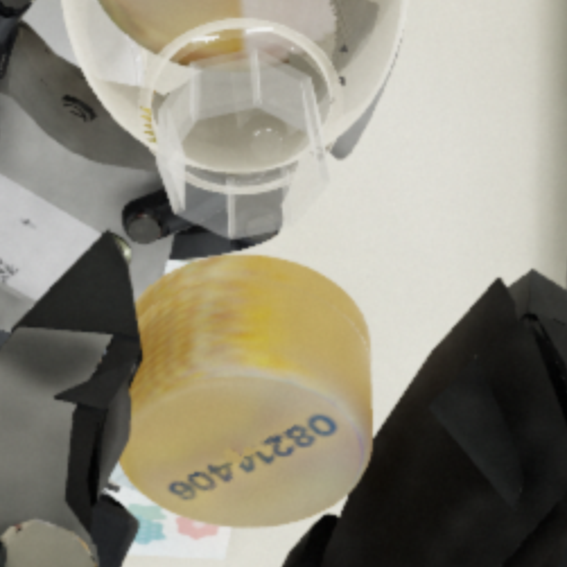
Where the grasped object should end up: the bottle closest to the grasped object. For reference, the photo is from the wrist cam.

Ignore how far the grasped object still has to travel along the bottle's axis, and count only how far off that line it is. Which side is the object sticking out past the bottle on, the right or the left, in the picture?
left
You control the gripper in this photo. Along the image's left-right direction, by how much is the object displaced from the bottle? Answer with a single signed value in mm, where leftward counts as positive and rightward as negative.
+0.8 mm
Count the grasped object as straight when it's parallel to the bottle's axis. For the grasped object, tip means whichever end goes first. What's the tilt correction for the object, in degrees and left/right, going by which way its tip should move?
4° left
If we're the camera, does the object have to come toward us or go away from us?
toward us
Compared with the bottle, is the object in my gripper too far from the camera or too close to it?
It's too far from the camera.
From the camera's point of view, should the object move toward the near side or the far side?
Toward the near side.
